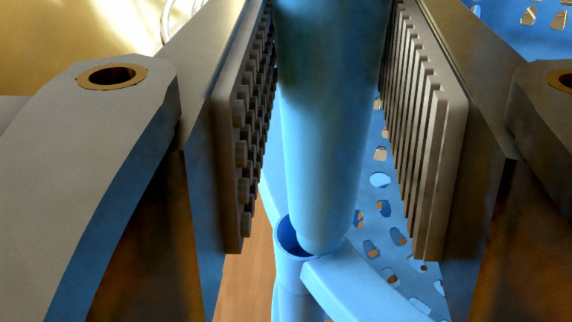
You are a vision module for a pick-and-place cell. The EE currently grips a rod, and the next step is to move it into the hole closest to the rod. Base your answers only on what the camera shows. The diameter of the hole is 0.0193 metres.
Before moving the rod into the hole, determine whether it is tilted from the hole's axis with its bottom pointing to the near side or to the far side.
far side
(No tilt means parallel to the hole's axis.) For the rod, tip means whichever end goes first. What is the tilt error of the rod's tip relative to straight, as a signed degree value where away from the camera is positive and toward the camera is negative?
+8.3°
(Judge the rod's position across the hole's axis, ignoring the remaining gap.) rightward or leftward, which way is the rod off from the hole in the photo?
rightward
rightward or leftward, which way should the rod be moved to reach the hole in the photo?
leftward
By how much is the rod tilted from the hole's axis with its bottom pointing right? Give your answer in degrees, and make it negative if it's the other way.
0.7
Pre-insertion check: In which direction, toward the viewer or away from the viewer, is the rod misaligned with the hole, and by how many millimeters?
Toward the viewer, 2.3 mm
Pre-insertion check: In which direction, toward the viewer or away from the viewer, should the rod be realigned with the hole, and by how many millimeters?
Away from the viewer, 2.3 mm
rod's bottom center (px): (320, 233)
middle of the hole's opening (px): (304, 232)
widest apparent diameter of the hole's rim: 53 px
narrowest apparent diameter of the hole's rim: 46 px
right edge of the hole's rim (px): (330, 234)
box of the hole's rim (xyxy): [277, 210, 330, 256]
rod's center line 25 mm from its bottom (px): (321, 203)
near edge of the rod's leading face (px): (319, 256)
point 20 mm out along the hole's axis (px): (304, 202)
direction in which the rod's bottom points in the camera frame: [0.04, 0.50, 0.87]
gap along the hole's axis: 3.9 mm
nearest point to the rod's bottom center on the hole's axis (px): (304, 227)
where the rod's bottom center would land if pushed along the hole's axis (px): (320, 239)
